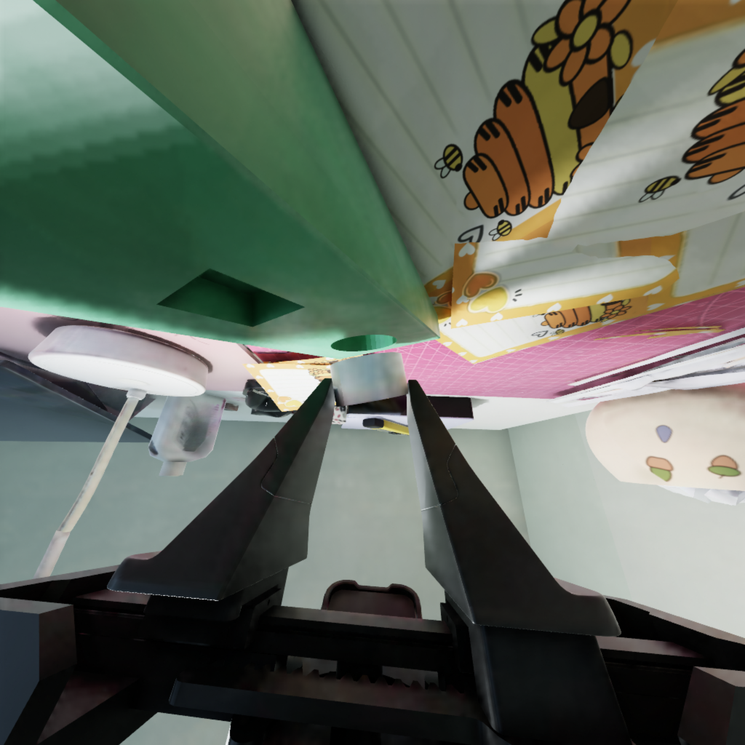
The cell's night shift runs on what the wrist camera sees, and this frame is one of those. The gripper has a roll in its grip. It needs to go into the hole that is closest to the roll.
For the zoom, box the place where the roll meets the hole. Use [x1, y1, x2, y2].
[300, 270, 450, 420]
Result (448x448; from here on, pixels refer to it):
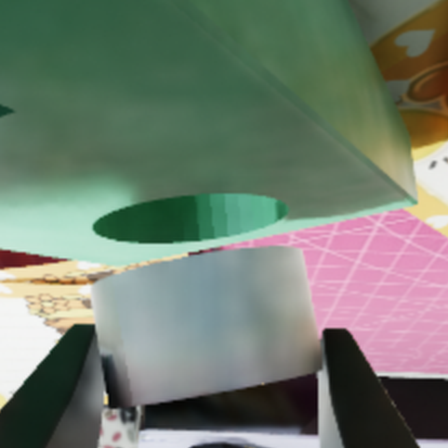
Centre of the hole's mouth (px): [191, 222]
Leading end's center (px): [196, 272]
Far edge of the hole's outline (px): [193, 241]
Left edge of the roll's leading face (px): [90, 291]
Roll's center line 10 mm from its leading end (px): [207, 333]
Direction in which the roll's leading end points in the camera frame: [-0.18, -0.98, 0.08]
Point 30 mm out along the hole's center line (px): [207, 390]

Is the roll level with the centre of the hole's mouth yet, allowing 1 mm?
No
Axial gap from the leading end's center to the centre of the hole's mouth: 10.9 mm
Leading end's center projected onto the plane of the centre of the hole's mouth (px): [190, 206]
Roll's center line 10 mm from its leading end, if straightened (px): [203, 334]

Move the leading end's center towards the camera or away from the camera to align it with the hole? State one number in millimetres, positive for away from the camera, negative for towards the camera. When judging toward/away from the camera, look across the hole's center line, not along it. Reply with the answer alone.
+10.9

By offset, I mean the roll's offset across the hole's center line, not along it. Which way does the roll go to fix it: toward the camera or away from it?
Away from the camera, 10.9 mm.

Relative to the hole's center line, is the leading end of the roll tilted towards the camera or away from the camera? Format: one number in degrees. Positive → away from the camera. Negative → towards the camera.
-1
